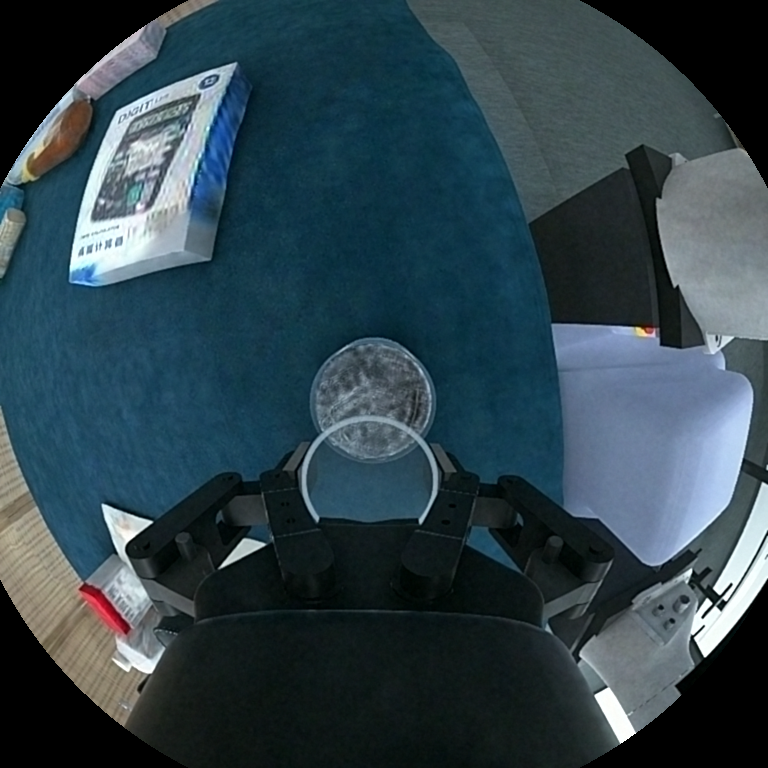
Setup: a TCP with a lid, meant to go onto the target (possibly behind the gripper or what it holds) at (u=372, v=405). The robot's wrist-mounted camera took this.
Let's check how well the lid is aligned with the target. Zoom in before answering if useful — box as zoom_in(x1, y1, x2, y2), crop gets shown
zoom_in(150, 210, 570, 630)
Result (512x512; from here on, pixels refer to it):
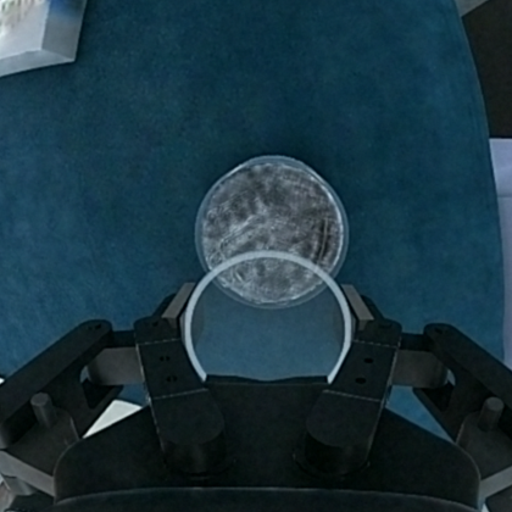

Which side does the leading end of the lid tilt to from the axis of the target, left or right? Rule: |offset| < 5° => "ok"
ok

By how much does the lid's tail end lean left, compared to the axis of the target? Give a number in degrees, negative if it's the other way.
0

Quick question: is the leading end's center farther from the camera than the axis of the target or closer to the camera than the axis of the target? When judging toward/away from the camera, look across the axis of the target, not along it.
farther

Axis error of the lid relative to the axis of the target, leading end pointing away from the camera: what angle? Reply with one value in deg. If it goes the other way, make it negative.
15

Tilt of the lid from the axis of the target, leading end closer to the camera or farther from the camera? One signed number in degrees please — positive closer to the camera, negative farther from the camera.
-15
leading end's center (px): (267, 329)
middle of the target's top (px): (271, 238)
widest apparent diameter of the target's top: 156 px
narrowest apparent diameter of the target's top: 149 px
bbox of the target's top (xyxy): [194, 160, 348, 309]
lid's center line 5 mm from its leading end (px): (267, 333)
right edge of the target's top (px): (349, 243)
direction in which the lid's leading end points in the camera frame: [-0.04, 0.06, 1.00]
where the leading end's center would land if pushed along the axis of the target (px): (268, 315)
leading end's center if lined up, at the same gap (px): (270, 247)
